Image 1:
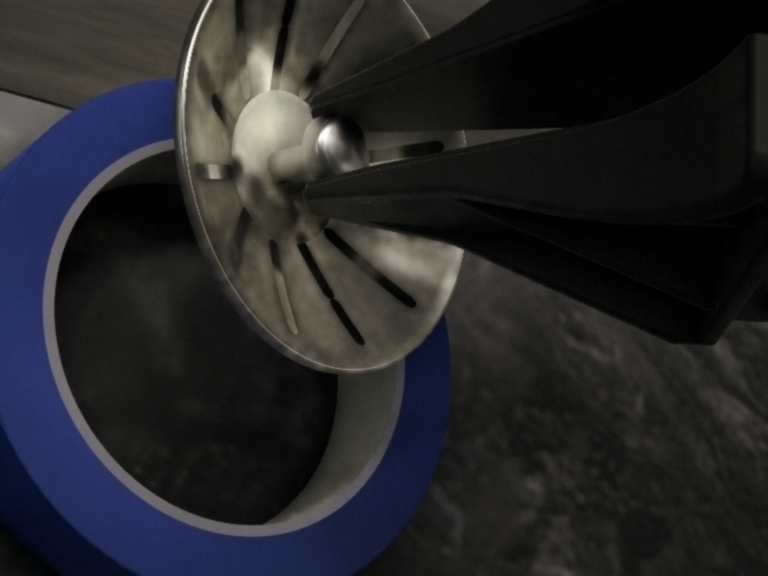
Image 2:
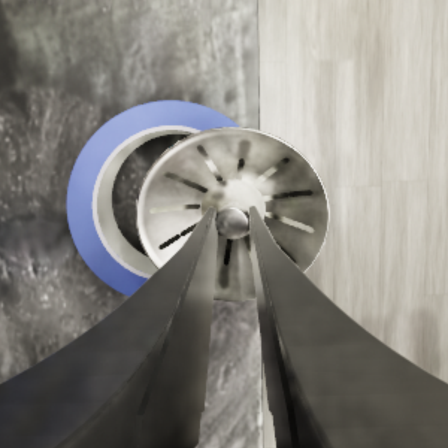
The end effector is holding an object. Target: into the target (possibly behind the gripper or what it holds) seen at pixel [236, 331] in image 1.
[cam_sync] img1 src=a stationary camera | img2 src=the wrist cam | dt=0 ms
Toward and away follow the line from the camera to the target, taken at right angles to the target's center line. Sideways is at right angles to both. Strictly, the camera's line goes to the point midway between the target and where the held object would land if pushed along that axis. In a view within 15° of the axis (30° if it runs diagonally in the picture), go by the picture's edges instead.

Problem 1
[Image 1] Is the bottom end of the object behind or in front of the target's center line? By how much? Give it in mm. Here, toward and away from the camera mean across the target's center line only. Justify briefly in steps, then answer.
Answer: Leading end at [277, 169], target at [236, 331]
Gap along the axis ≈ 13.9 mm
Pushed straight in, it lands at [242, 190]
Its miss has a component of 72.1 px away from the viewer
Scale that way ≈ 4.12 px/mm
Offset = 72.1 / 4.12 = 17.5 mm
Answer: 17.5 mm behind
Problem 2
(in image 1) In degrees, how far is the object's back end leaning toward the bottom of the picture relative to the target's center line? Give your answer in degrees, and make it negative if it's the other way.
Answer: 14
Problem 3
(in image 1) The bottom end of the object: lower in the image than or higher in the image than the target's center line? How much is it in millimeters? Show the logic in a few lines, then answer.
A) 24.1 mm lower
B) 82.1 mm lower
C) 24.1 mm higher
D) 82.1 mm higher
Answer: Leading end at [277, 169], target at [236, 331]
Gap along the axis ≈ 13.9 mm
Pushed straight in, it lands at [242, 190]
Its miss has a component of 120.8 px toward the top of the picture
Scale that way ≈ 5.01 px/mm
Offset = 120.8 / 5.01 = 24.1 mm
Answer: C
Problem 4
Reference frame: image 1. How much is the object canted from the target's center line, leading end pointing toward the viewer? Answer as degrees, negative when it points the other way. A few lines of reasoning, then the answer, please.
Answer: If it were straight, the object would be seen about 37° from end-on
It's seen about 48° from end-on
Its back end leans 48 - 37 = 11° away from the viewer, so its leading end points toward the viewer
Answer: 11
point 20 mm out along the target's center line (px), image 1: [290, 305]
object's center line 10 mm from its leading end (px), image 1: [315, 161]
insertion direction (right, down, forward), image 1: [-0.57, 0.26, 0.78]
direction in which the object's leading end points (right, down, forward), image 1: [-0.77, 0.11, 0.62]
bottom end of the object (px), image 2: [233, 207]
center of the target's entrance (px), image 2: [173, 205]
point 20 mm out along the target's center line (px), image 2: [168, 212]
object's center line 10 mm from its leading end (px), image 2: [232, 217]
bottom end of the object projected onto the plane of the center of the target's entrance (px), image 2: [231, 203]
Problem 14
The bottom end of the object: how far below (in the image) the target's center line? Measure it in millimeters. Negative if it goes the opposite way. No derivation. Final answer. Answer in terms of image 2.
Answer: -0.8
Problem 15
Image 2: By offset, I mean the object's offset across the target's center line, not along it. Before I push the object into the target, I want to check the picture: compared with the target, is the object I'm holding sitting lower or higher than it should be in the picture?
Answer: higher
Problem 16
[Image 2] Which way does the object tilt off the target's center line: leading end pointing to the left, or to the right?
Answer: right
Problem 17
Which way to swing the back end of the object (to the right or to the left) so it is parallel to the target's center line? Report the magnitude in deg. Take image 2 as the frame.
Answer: 5 degrees right
